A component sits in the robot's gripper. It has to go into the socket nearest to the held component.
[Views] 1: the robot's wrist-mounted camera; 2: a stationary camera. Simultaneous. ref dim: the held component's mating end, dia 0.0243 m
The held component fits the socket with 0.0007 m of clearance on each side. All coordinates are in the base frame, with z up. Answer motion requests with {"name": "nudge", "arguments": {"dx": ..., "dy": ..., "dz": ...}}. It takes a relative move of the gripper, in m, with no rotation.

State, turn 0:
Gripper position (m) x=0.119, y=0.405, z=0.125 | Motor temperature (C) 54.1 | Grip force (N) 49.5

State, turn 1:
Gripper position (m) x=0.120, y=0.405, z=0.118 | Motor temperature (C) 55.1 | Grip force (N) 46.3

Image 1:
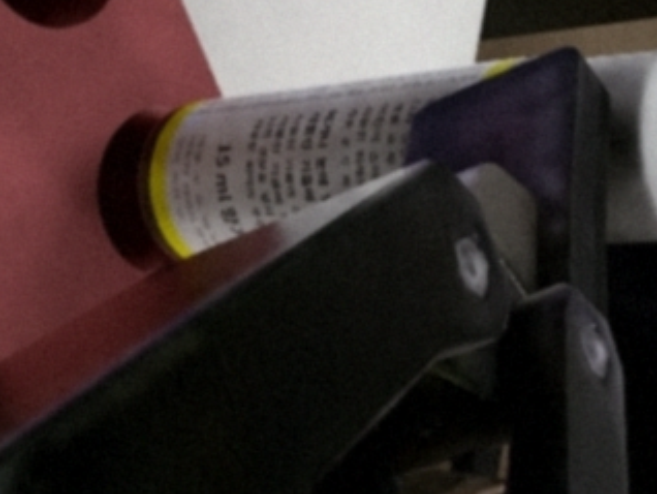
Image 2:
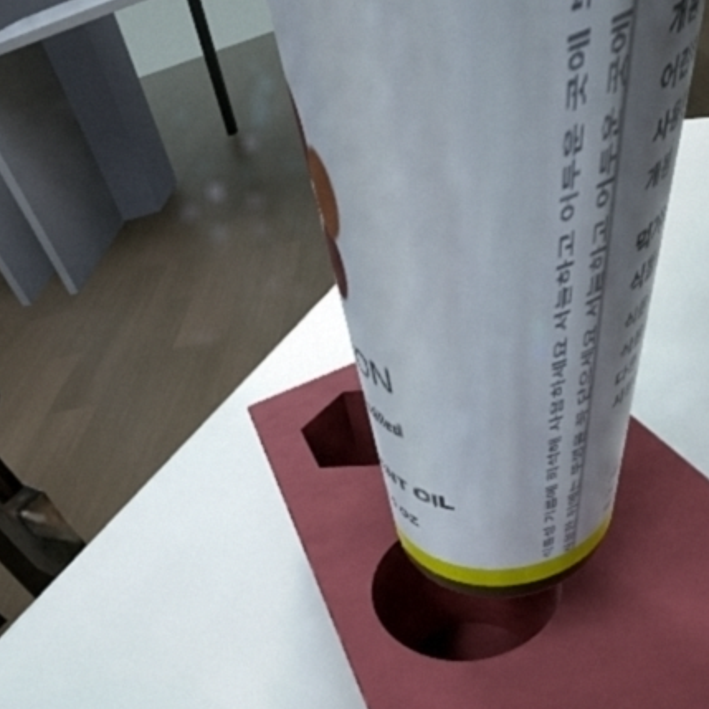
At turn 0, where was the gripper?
x=0.119, y=0.405, z=0.125
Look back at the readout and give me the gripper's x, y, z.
x=0.120, y=0.405, z=0.118
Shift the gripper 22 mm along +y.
{"name": "nudge", "arguments": {"dx": 0.000, "dy": 0.022, "dz": 0.000}}
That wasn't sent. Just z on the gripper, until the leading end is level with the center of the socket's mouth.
{"name": "nudge", "arguments": {"dx": 0.000, "dy": 0.000, "dz": -0.012}}
